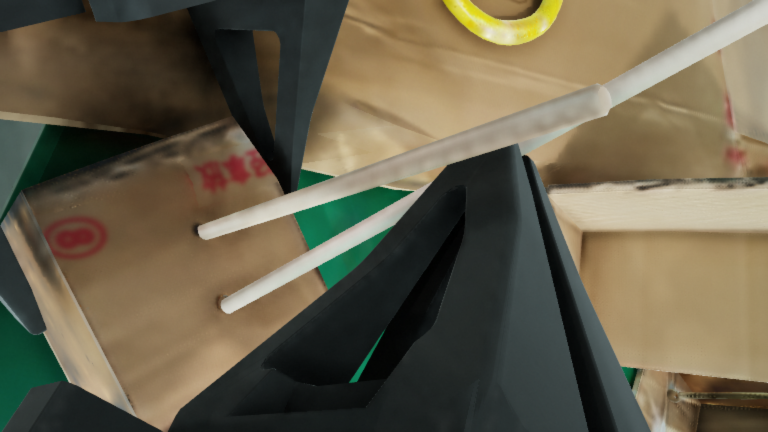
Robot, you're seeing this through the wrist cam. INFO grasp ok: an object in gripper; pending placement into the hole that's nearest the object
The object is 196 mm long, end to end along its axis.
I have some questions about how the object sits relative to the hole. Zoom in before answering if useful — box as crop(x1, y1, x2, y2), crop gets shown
crop(170, 260, 290, 380)
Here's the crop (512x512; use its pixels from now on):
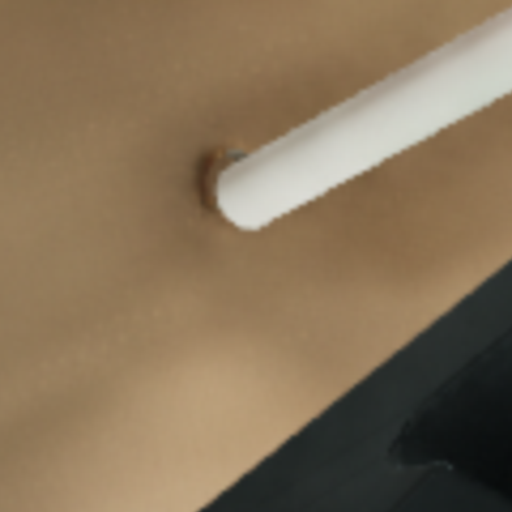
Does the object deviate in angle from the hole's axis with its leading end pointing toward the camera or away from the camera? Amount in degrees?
Toward, 15°
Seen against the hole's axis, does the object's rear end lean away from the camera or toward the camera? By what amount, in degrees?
Away, 15°
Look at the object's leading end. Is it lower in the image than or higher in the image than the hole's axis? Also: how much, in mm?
Lower, 1 mm
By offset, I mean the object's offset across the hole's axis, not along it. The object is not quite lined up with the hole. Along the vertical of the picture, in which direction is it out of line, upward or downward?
Downward
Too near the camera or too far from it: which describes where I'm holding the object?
Too near the camera.
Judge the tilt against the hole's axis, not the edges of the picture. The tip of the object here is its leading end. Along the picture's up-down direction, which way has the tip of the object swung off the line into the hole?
Downward
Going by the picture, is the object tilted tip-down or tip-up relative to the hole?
tip-down
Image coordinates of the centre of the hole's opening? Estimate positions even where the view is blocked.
(236, 182)
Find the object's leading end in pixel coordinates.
(239, 199)
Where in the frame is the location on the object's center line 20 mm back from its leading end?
(416, 101)
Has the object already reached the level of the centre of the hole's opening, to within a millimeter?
No
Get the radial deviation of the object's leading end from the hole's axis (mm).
2 mm
